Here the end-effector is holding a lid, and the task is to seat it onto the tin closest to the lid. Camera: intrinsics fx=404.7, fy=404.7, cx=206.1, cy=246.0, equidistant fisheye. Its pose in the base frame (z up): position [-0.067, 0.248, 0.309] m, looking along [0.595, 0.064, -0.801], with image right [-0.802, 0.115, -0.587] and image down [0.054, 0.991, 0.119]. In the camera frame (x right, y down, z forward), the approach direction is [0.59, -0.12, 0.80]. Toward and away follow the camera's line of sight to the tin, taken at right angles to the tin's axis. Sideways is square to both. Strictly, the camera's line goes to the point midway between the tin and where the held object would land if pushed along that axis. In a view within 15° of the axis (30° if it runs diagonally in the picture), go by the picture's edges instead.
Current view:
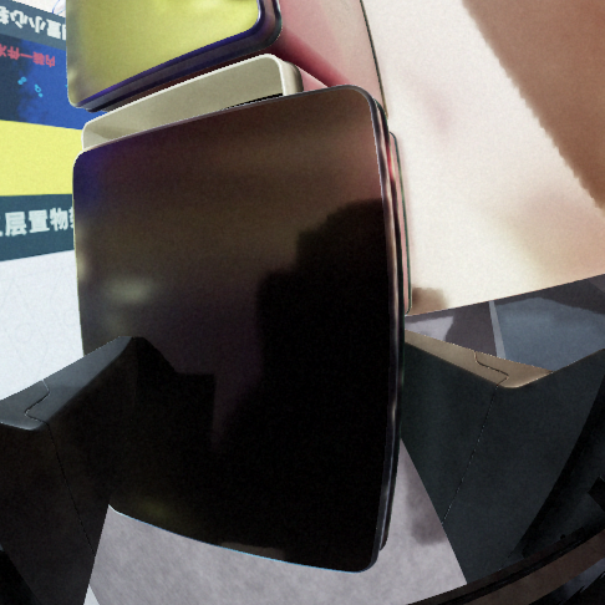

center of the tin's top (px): (179, 272)
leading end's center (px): (226, 349)
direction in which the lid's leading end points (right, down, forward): [0.49, -0.01, 0.87]
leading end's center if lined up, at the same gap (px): (152, 279)
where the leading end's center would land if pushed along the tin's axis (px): (250, 335)
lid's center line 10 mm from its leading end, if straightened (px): (204, 361)
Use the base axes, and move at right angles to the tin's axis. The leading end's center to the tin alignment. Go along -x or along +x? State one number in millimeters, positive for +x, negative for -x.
+24
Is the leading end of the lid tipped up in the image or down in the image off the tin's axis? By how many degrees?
3.2° down
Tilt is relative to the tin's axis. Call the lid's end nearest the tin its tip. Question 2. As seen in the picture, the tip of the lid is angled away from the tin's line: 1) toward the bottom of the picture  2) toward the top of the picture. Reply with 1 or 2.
1
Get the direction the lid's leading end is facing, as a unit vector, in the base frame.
[0.13, 0.10, -0.99]
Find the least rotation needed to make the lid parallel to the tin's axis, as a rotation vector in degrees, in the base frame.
[-6, 7, 0]
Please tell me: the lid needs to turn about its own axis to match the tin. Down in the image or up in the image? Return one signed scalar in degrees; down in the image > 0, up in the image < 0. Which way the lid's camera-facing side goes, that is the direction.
+0.3
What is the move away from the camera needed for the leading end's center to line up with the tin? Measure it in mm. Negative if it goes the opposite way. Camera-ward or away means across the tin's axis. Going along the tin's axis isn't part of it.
+17
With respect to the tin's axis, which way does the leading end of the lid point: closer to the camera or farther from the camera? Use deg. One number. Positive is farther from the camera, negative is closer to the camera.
+8.9
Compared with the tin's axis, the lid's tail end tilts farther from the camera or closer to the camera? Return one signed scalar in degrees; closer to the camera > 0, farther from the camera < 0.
+8.9
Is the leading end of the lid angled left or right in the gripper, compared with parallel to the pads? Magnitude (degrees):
29.0° right
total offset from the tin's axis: 31 mm
